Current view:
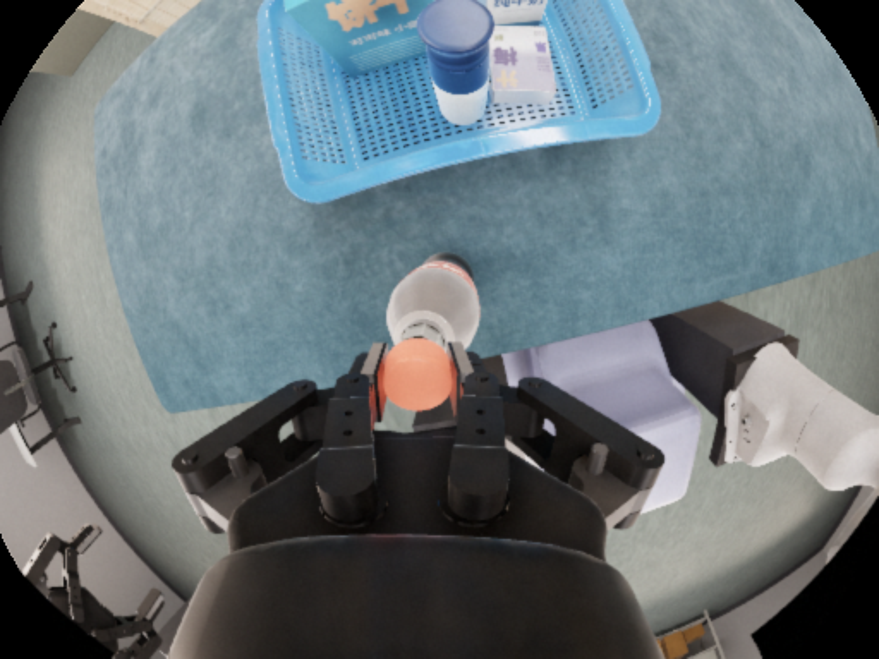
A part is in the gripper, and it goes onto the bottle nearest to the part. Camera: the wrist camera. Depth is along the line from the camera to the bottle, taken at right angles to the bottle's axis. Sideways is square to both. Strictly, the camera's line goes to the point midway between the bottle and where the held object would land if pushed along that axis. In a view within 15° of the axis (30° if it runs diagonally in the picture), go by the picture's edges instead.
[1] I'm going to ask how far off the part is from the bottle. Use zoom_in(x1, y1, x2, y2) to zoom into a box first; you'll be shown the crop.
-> zoom_in(340, 270, 520, 450)
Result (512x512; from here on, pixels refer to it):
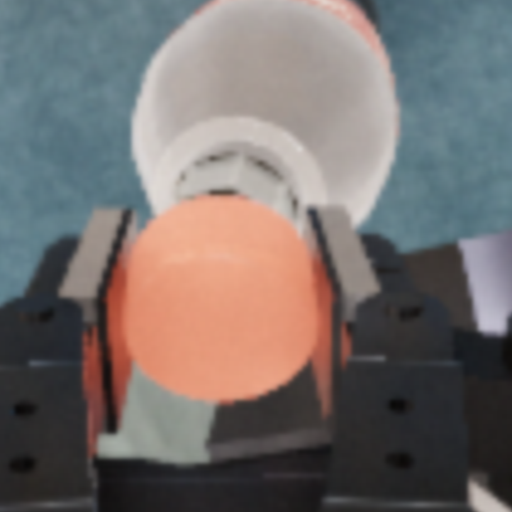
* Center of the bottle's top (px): [221, 246]
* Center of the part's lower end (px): [219, 268]
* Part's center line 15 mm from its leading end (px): [221, 327]
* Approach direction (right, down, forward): [0.09, -0.31, 0.95]
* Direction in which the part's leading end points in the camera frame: [-0.07, -0.50, 0.86]
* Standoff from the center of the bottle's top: 5.3 mm
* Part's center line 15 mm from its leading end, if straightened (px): [204, 310]
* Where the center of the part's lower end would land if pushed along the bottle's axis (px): [224, 256]
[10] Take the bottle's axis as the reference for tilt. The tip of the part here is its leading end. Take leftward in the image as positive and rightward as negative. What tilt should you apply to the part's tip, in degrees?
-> -12°
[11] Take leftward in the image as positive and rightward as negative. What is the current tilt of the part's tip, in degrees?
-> 12°
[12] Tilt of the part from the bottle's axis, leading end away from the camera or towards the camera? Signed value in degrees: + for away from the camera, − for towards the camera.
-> -8
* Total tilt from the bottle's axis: 15 degrees
